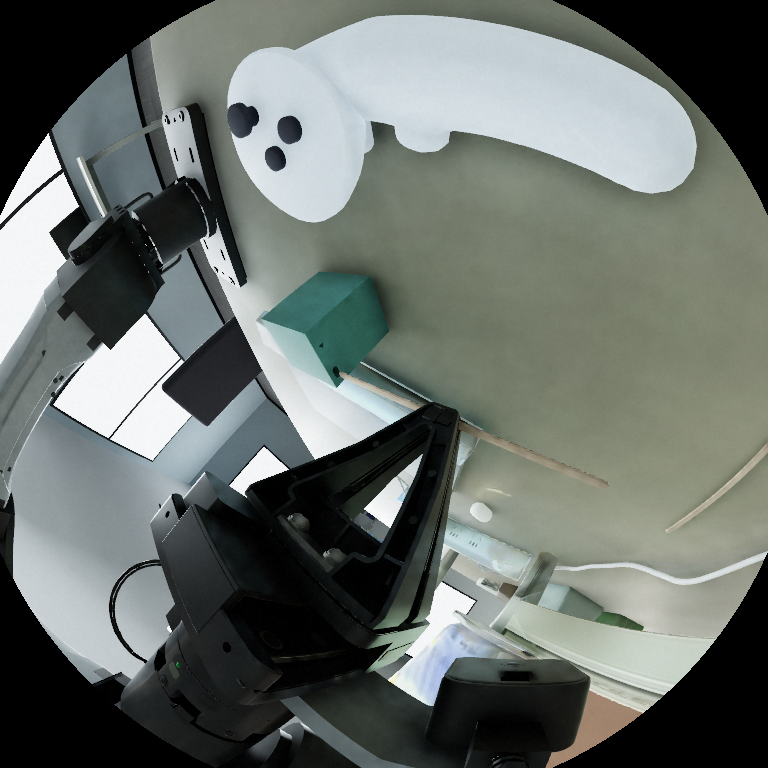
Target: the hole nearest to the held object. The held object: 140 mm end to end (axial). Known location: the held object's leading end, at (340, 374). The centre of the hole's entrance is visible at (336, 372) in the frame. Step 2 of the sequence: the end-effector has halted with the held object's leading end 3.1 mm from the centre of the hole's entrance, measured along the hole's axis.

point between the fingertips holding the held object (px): (446, 418)
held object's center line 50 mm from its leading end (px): (407, 403)
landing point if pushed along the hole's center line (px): (336, 372)
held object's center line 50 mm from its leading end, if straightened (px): (413, 406)
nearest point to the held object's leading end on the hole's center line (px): (340, 373)
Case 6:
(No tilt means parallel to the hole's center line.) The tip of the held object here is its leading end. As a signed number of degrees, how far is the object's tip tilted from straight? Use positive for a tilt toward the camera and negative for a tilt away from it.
-6.7°
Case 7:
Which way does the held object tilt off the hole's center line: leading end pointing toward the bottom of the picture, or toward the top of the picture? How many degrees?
down, 0.5 deg
